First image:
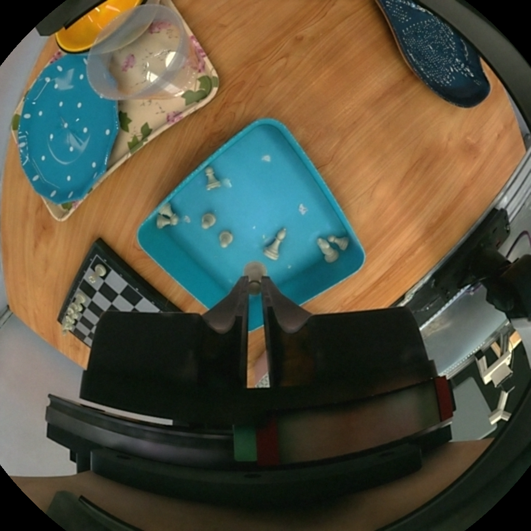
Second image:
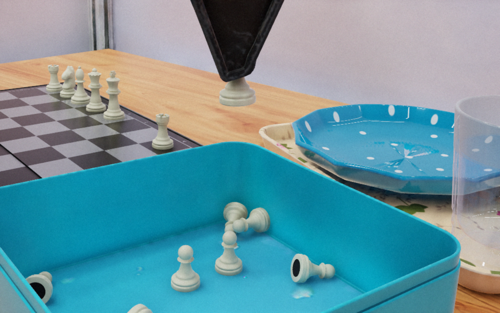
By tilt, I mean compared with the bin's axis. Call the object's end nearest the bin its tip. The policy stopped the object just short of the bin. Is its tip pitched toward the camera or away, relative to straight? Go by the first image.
Its tip is pitched toward the camera.
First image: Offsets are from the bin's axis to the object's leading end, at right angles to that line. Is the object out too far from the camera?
No
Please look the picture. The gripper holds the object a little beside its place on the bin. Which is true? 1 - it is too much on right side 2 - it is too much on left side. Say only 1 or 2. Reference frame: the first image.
1
